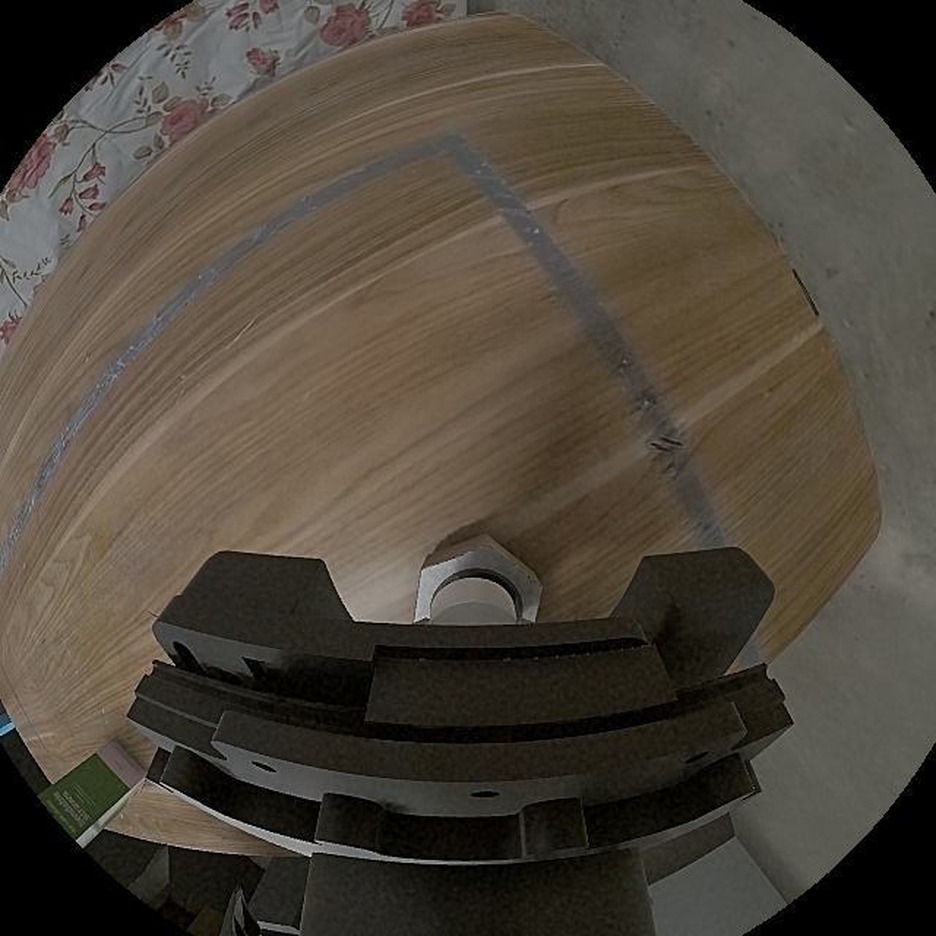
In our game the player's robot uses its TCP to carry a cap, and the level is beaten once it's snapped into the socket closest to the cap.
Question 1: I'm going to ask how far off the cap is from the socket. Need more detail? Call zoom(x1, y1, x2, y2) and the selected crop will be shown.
zoom(390, 520, 570, 700)
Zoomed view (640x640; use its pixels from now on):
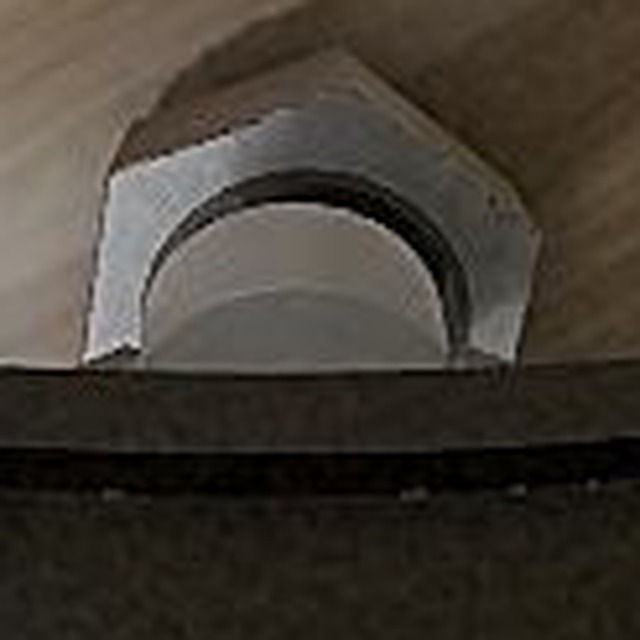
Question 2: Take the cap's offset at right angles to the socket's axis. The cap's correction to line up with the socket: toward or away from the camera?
Away
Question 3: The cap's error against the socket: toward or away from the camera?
Toward
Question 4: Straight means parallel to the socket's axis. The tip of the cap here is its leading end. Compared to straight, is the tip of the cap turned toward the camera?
Yes
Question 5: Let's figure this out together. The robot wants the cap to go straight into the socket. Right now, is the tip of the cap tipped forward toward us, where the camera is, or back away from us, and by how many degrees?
Forward toward us, 13 degrees.
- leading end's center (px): (292, 329)
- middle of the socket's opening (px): (306, 326)
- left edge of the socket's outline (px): (154, 330)
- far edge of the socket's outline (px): (311, 457)
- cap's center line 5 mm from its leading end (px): (293, 352)
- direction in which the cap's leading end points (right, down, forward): [-0.01, -0.22, 0.98]
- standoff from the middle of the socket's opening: 15.7 mm
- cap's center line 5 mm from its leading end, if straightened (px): (292, 344)
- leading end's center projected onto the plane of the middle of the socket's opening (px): (291, 287)
